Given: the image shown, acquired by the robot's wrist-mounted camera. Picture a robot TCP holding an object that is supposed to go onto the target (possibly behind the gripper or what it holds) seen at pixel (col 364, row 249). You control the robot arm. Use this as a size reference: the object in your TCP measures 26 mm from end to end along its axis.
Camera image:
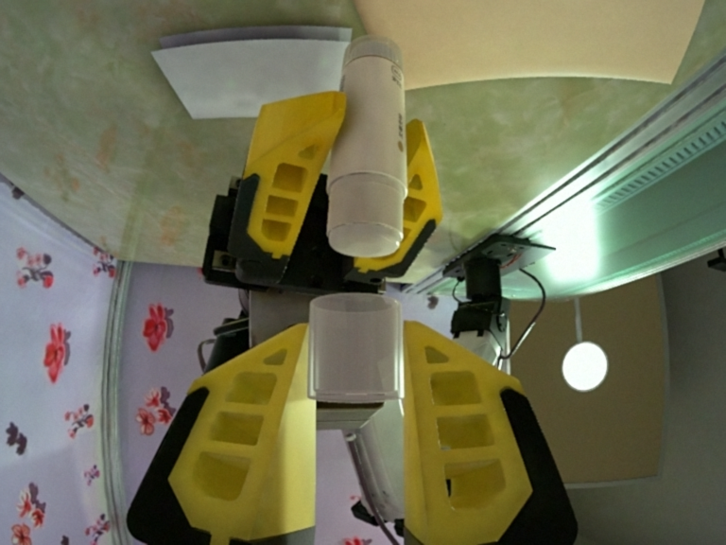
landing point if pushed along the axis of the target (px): (357, 249)
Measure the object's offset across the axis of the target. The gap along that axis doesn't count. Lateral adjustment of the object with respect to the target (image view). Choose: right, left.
Right
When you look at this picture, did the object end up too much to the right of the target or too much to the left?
left
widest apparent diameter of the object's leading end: 91 px
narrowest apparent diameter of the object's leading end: 20 px
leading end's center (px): (355, 304)
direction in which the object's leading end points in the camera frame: [0.00, -0.95, 0.31]
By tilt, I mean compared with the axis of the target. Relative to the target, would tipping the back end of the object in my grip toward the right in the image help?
No
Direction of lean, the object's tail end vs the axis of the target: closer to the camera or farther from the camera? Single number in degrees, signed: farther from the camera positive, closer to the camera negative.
-2.5
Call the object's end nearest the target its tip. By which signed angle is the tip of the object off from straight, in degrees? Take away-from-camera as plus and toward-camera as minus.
+2.5°
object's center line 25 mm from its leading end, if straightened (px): (352, 394)
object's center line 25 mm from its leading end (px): (355, 394)
